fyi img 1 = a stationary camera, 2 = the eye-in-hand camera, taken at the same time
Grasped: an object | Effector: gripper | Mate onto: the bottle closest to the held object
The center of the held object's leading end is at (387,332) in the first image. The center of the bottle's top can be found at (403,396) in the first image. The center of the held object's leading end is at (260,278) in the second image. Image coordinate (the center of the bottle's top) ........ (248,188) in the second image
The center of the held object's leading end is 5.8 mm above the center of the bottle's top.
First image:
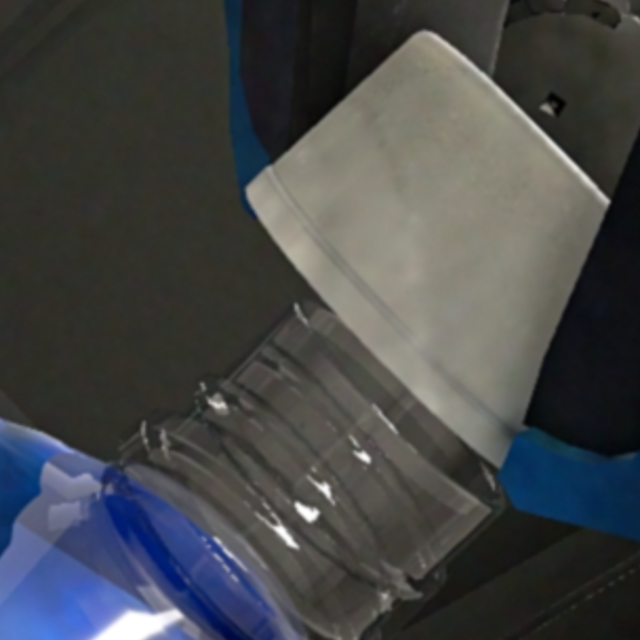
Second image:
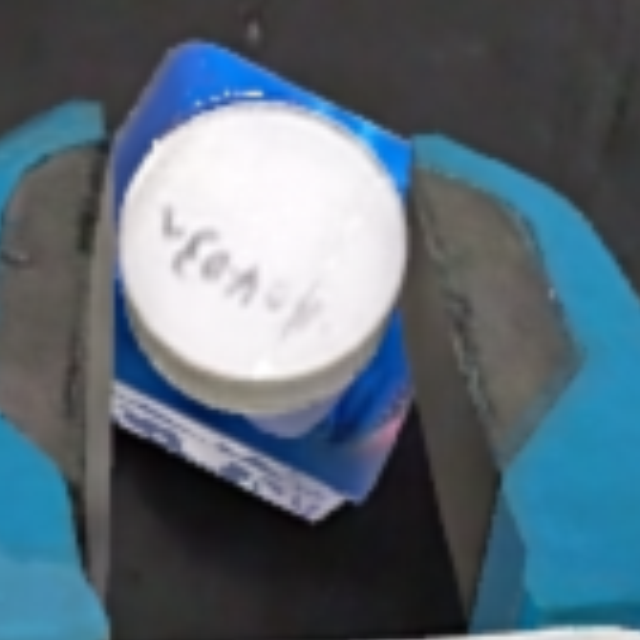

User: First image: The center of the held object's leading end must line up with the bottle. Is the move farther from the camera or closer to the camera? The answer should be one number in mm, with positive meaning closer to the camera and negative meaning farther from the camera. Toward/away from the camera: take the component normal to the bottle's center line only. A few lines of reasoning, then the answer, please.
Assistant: The first image: leading end at (387,332), bottle at (403,396)
The second image: leading end at (260,278), bottle at (248,188)
Let g be the gap along the axis, d the offset away from the first image's camera, and s the offset downward in the first image
s ≈ -6.1 mm
In the first image it looks 3.4 mm out along the axis: 0.99 g + 0.16 d = 3.4
In the second image it looks -13.4 mm out along the axis: 0.27 g + 0.83 d + 0.49 s = -13.4
Solving: g = 5.8 mm, d = -14.4 mm
So: -14.4

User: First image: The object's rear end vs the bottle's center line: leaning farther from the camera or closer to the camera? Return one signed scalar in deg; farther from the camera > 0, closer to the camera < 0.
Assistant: +1

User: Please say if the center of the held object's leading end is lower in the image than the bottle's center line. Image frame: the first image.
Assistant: No

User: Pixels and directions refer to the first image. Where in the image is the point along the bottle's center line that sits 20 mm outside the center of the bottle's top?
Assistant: (532,273)

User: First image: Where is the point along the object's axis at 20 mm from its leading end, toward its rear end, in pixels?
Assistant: (532,193)

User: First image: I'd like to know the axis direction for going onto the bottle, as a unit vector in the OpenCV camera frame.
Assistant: [-0.70, 0.69, 0.17]

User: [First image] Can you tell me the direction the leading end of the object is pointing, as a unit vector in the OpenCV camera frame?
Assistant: [-0.71, 0.69, 0.15]

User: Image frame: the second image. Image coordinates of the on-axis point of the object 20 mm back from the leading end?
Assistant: (261,245)

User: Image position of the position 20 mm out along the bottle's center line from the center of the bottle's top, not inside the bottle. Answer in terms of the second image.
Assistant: (248,150)

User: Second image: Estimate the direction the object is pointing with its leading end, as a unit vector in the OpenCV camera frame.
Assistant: [-0.04, 0.42, 0.90]

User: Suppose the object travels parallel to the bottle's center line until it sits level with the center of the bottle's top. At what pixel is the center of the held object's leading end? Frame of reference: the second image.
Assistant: (259,286)

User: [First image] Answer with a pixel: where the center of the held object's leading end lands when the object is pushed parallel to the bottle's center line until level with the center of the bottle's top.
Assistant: (347,371)
